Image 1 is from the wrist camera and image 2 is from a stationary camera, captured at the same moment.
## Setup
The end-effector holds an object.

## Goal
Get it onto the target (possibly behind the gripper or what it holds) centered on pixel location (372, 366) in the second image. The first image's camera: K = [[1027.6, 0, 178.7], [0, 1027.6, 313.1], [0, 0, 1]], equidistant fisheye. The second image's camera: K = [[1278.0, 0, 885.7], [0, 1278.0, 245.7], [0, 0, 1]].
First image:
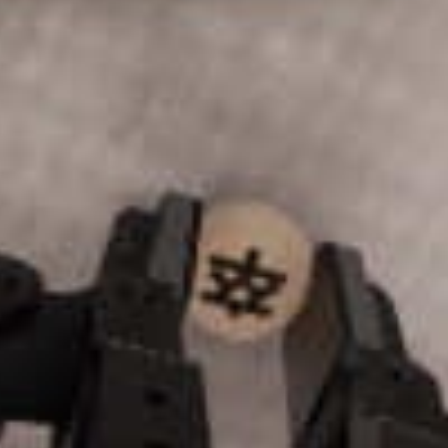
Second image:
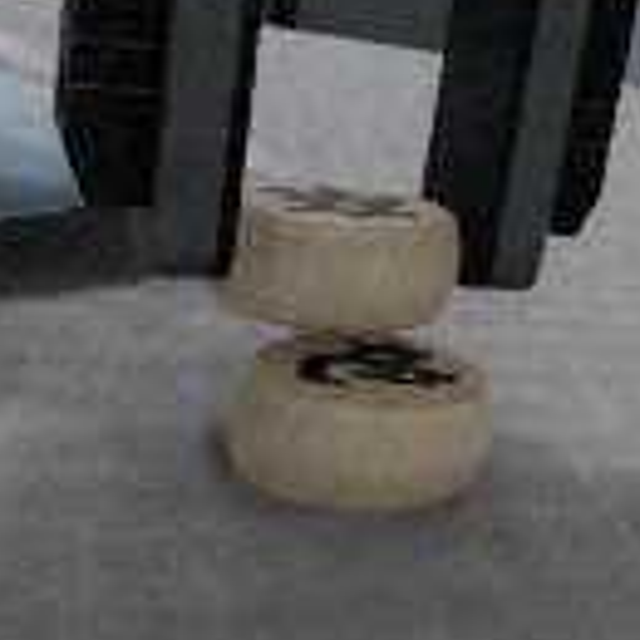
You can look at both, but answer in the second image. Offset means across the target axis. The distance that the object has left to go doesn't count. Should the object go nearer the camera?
Yes
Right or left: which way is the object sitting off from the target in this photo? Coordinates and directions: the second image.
left
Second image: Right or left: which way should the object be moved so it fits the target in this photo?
right
